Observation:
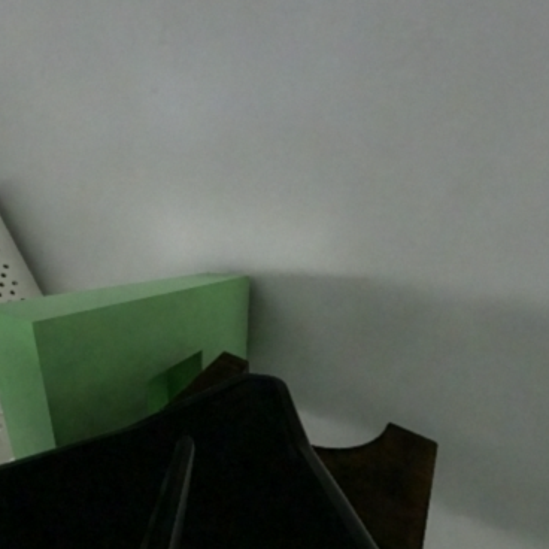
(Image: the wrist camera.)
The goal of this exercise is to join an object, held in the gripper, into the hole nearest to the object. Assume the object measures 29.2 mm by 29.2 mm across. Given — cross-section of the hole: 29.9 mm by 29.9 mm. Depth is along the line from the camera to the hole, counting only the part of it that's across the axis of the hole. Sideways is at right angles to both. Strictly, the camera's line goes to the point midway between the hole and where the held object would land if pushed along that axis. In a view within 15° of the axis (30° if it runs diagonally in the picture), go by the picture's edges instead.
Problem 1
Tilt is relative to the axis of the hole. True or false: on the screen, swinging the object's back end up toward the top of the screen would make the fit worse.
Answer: False
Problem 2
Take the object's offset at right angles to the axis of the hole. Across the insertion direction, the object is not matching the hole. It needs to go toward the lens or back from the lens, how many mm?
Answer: Back from the lens, 3.7 mm.
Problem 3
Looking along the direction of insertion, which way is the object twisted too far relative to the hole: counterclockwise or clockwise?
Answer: counterclockwise
